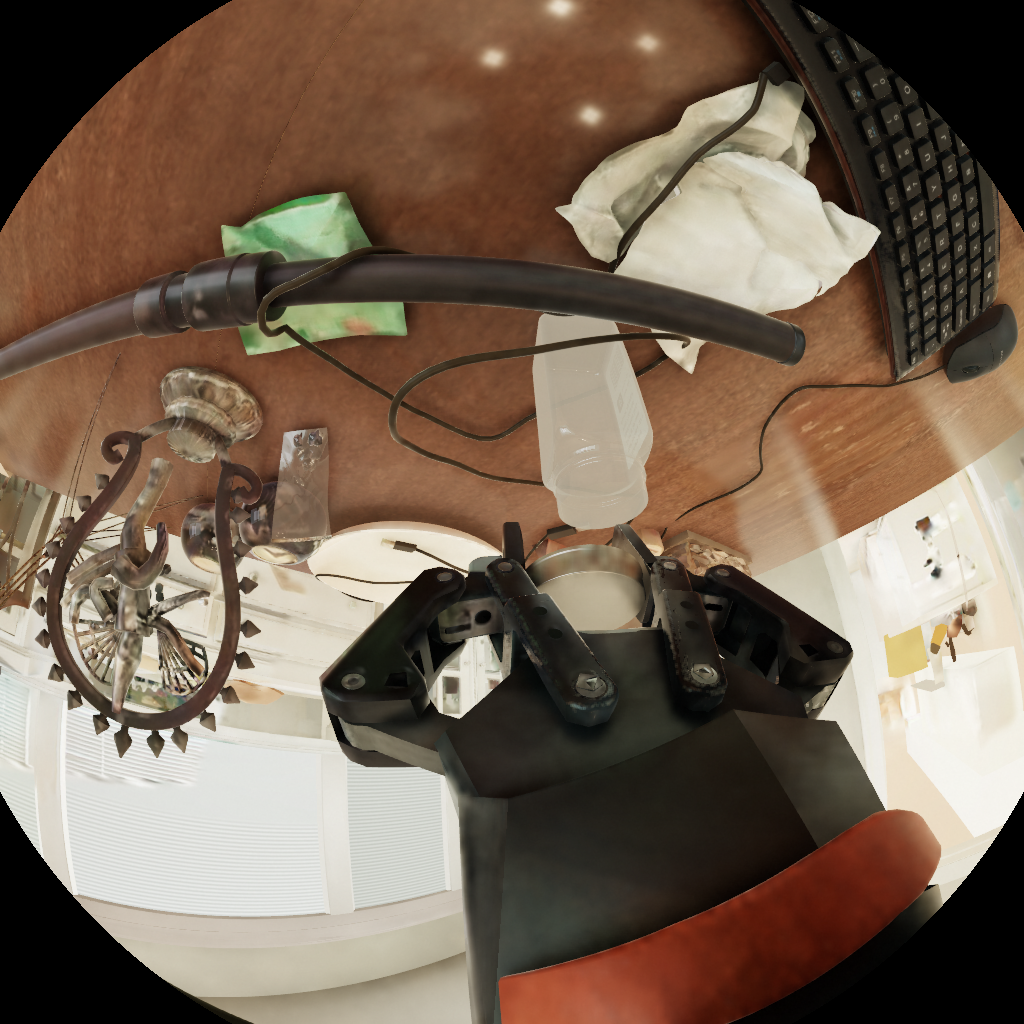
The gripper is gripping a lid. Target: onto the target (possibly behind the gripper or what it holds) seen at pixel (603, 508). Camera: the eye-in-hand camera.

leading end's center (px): (580, 584)
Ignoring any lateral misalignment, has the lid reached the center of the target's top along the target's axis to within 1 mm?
no
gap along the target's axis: 30.6 mm
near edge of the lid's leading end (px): (571, 544)
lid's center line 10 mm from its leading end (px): (583, 607)
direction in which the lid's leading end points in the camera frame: [-0.01, -0.70, 0.71]
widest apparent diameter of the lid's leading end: 125 px
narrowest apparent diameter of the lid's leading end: 71 px
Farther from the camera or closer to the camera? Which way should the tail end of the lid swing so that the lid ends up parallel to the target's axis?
farther
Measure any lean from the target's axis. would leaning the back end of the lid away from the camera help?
yes
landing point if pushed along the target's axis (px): (570, 510)
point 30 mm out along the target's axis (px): (616, 579)
